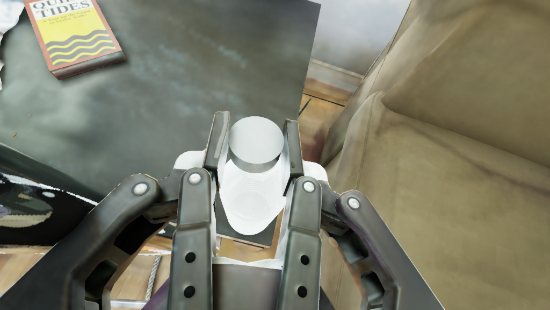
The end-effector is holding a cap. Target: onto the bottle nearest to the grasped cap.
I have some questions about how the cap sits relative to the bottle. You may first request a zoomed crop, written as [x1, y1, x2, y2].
[210, 100, 310, 200]
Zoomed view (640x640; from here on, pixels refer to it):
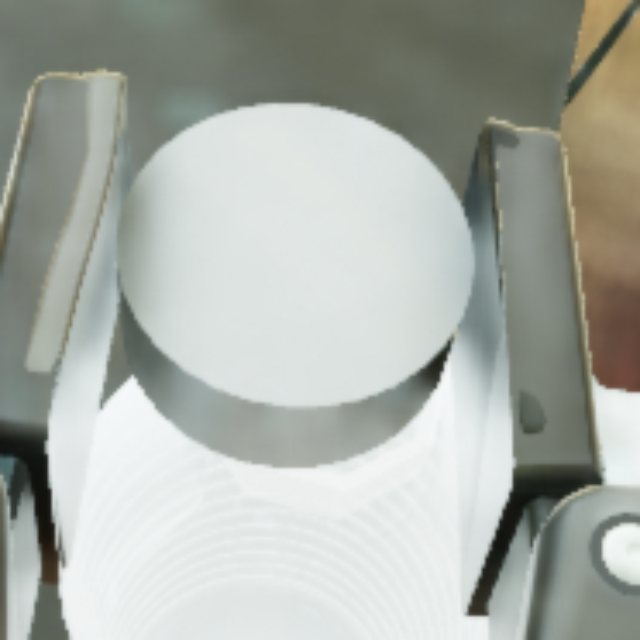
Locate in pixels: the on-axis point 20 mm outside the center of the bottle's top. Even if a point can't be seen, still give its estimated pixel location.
[348, 274]
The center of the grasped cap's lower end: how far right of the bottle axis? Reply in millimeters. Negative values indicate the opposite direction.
-4.4
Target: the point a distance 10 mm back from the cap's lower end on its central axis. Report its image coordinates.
[296, 258]
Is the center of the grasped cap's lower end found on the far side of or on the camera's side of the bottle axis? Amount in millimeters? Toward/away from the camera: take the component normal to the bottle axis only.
far side, 0.1 mm
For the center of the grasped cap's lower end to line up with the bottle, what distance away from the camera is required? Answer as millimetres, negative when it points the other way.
-0.1
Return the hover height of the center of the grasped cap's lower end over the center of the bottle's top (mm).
9.4 mm
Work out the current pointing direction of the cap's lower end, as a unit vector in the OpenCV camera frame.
[-0.14, 0.47, 0.87]
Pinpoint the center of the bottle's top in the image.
[327, 369]
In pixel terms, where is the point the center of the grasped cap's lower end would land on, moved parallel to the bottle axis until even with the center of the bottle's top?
[282, 359]
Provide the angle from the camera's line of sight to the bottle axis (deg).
24°
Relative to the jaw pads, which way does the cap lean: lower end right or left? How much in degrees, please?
0°
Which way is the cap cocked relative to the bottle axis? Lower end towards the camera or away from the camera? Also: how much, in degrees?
towards, 4°
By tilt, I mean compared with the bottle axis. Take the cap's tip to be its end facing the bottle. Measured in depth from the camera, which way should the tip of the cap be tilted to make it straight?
Away from the camera
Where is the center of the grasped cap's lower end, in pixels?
[288, 317]
